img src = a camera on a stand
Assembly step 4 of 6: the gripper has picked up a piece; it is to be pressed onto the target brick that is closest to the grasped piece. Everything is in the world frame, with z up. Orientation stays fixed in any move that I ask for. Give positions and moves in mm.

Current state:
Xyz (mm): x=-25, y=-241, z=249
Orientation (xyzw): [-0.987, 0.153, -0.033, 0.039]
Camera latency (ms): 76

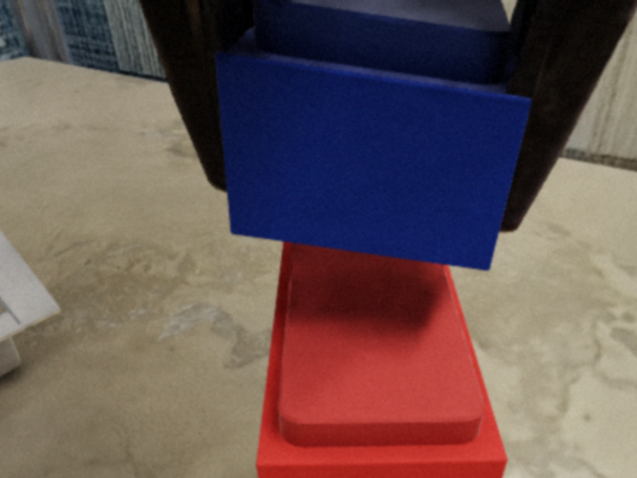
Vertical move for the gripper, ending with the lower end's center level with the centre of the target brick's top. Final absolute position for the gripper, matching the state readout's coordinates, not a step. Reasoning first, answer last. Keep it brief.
Now at x=-25, y=-241, z=249
Move by x=0, y=0, z=-16
x: -25 + 0 = -25
y: -241 + 0 = -241
z: 249 - 16 = 233
Answer: x=-25, y=-241, z=233
